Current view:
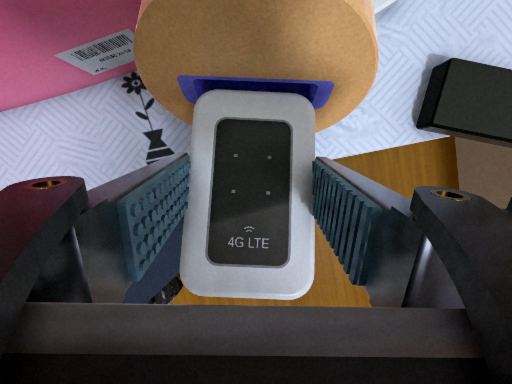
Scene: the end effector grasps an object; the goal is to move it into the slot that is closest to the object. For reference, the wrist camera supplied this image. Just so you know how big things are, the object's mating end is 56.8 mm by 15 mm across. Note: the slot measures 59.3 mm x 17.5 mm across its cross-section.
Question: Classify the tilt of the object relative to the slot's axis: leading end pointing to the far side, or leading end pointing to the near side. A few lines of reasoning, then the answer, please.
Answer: Leading end at (255, 97)
50 mm back along its center line: (250, 197)
If it were straight, that would be at (250, 195)
The difference has a component of 2.2 px to the far side
At about 0.49 px/mm, that's 2.2 / 0.49 = 4.5 mm
Its rear end leans asin(4.5 / 50) = 5° that way, so its leading end points to the near side
Answer: near side

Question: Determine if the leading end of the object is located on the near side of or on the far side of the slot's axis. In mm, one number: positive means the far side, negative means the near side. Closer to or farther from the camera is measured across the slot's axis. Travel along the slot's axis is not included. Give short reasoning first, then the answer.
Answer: Leading end at (255, 97), slot at (255, 93)
Gap along the axis ≈ 2.2 mm
Pushed straight in, it lands at (255, 93)
Its miss has a component of 0.4 px to the near side
Scale that way ≈ 1.3 px/mm
Offset = 0.4 / 1.3 = 0.3 mm
Answer: -0.3
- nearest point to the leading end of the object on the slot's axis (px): (255, 97)
